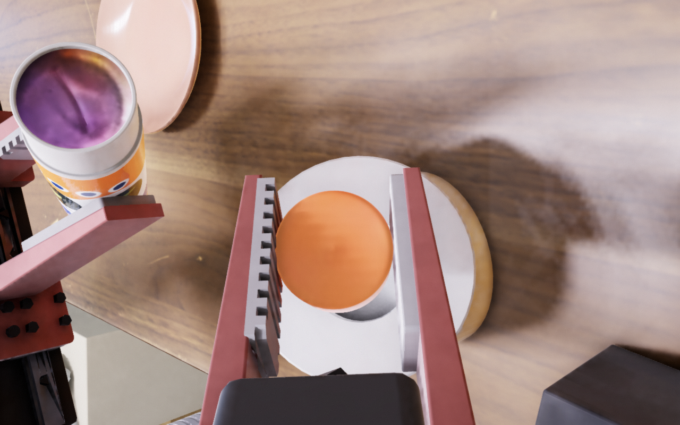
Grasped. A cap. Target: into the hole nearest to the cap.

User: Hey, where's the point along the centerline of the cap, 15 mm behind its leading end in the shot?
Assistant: (335, 253)
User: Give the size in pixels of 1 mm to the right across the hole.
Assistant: 3.4
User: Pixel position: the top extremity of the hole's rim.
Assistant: (359, 216)
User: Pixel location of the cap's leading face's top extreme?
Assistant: (338, 207)
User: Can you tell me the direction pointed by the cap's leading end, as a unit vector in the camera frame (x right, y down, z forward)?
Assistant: [0.04, 0.17, 0.98]
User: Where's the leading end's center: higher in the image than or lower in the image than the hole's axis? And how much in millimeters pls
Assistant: 1.2 mm higher
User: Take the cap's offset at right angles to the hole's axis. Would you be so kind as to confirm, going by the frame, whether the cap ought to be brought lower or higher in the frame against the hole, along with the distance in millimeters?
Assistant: Lower, 1.2 mm
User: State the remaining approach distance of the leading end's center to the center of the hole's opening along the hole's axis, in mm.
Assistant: Unclear from nearly end-on: about 15 to 35 mm. A look from the side would help.
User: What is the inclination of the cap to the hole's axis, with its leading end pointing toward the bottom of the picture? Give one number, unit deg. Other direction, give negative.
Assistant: 2
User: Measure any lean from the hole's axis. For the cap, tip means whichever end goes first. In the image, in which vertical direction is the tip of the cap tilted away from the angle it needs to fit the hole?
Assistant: Down
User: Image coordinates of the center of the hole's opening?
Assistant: (359, 268)
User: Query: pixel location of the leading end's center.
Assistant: (337, 259)
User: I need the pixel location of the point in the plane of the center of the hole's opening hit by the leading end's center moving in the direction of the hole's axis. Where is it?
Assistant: (344, 264)
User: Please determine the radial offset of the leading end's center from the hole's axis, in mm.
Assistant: 4.6
